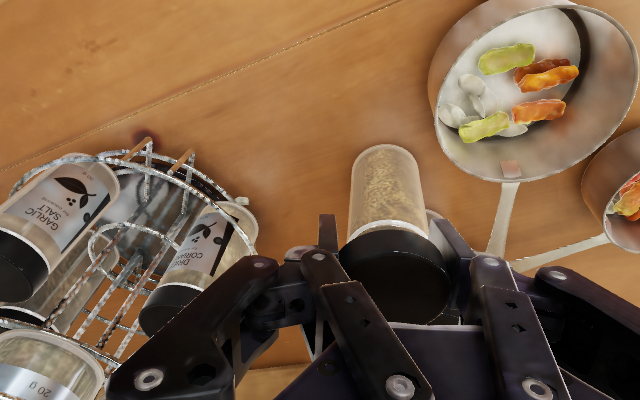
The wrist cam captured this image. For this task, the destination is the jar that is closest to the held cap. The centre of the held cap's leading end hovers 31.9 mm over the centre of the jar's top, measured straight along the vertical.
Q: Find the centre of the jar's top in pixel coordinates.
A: (388, 255)
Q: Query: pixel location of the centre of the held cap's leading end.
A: (387, 272)
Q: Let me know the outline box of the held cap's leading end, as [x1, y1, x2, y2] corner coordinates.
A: [331, 228, 444, 309]
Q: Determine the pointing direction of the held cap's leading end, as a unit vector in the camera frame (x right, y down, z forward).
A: [0.04, -0.56, 0.82]
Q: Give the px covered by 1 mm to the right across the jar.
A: 2.0
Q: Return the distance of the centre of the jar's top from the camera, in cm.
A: 19.4 cm
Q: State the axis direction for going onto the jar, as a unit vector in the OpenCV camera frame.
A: [0.11, -0.60, 0.79]
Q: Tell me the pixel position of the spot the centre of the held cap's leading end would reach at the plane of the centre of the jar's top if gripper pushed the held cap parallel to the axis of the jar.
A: (384, 220)
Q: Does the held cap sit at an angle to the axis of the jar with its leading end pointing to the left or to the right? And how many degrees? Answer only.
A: Left, 4°
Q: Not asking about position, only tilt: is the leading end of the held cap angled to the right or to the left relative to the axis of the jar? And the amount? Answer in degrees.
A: Left, 4°
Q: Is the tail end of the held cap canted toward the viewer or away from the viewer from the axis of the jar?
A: Toward
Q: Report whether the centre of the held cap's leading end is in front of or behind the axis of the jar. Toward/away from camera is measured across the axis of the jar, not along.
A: In front
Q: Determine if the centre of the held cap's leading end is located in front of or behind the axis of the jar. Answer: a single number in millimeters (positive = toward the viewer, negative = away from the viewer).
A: 22.7
